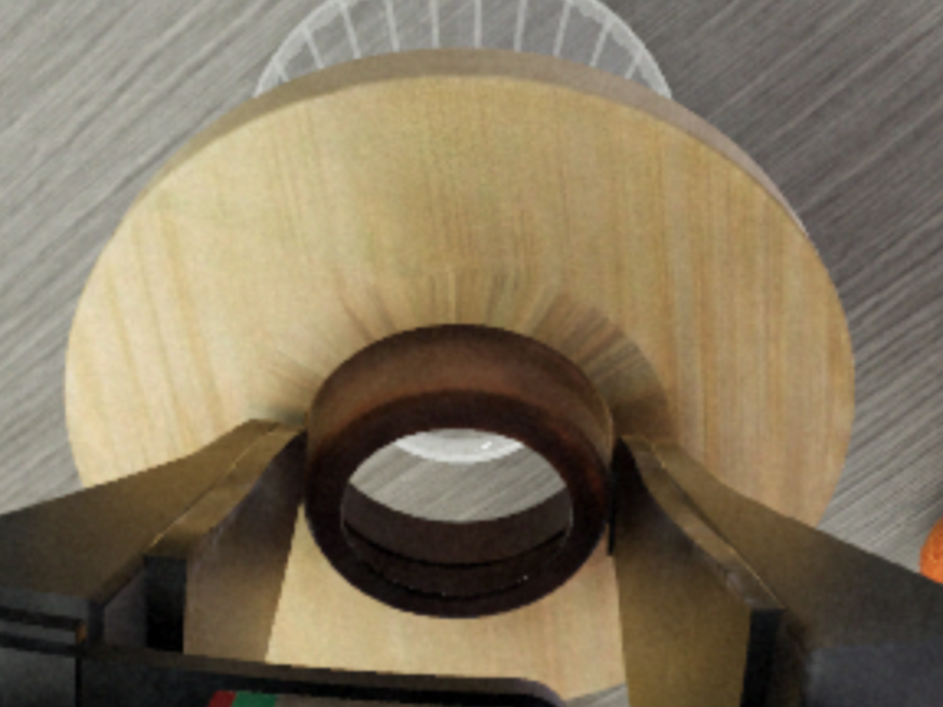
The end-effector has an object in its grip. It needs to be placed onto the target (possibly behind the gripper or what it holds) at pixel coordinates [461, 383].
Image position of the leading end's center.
(459, 409)

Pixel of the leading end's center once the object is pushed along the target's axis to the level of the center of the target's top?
(459, 403)

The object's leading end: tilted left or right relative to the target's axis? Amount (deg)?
right, 1°

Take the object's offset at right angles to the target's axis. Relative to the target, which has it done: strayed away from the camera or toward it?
away

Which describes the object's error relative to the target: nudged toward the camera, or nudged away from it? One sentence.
It's nudged away from the camera.
